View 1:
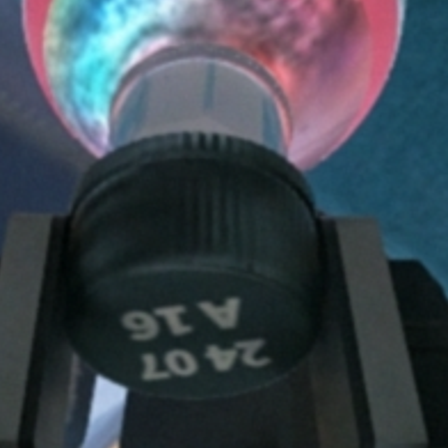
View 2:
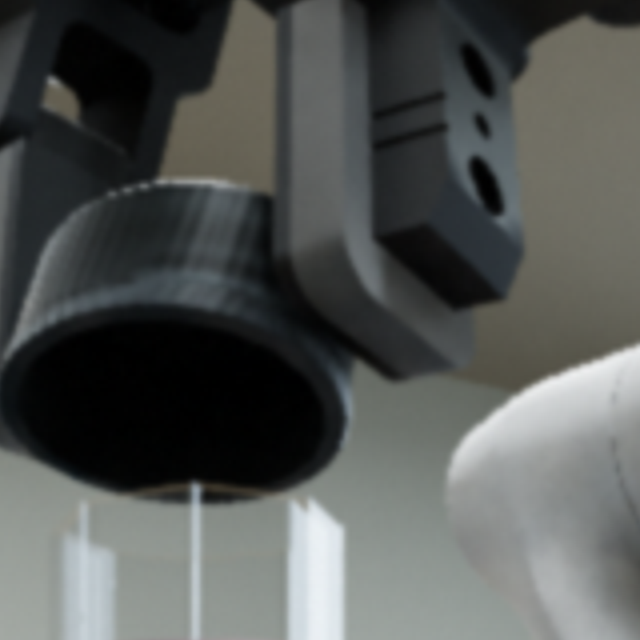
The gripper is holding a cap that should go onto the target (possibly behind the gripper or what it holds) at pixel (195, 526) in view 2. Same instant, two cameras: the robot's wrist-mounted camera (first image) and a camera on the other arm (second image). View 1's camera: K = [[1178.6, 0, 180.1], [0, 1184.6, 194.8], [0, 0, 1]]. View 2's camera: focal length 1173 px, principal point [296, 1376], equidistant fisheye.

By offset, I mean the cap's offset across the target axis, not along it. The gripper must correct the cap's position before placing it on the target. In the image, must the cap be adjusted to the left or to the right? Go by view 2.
To the right

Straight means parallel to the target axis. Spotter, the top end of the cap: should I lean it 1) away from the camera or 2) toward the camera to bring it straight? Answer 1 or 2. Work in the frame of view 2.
2

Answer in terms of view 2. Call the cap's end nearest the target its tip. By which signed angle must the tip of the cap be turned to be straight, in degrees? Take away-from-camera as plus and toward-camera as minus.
+15.8°

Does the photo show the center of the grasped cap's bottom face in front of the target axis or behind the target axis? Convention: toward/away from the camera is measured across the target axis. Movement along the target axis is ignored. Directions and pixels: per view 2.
In front

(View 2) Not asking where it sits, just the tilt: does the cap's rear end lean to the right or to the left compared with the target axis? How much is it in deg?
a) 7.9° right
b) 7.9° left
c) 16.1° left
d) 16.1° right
a

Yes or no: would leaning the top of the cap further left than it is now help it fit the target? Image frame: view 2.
yes
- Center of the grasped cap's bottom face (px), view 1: [192, 213]
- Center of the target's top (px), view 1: [194, 189]
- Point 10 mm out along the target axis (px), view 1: [189, 232]
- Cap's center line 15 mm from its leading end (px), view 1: [193, 313]
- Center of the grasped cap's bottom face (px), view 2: [170, 415]
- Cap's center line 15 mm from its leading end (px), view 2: [196, 304]
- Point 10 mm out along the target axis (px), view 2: [197, 429]
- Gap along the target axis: 11 mm
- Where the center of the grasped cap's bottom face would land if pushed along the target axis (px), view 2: [168, 518]
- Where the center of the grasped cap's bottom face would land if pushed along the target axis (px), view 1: [196, 168]

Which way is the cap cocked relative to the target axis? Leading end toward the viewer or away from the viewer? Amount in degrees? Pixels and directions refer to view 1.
Toward, 16.9°

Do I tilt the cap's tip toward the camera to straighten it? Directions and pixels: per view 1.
No.

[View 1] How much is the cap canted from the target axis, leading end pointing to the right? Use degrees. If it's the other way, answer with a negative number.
-4.9

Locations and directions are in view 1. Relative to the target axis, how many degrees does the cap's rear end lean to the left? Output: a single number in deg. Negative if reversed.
-4.9
